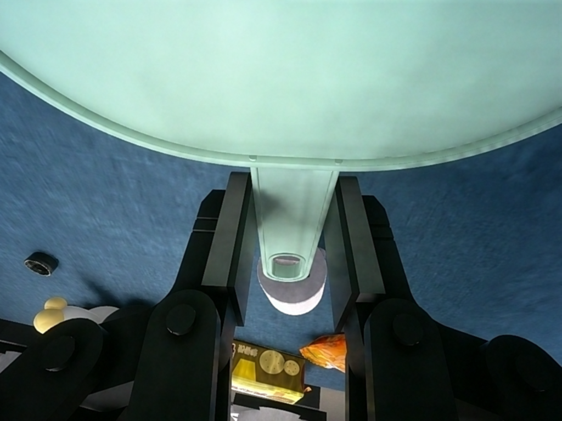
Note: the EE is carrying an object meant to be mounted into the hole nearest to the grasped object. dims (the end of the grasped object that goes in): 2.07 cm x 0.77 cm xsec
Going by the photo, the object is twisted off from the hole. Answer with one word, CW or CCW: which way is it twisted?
CCW
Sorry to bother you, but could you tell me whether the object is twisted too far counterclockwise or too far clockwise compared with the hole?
Counterclockwise
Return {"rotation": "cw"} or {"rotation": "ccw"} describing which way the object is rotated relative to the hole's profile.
{"rotation": "ccw"}
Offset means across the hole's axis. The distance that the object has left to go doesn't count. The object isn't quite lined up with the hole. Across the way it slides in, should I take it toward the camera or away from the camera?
away
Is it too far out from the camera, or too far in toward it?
Too far in toward the camera, 12.0 mm.
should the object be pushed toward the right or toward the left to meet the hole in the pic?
toward the right
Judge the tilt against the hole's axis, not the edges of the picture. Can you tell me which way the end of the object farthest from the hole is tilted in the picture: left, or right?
Right
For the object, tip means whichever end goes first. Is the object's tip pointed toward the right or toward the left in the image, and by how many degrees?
Toward the left, 7.1°
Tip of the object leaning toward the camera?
Yes
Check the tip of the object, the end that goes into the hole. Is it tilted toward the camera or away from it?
Toward the camera
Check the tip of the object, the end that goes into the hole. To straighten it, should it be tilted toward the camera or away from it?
Away from it
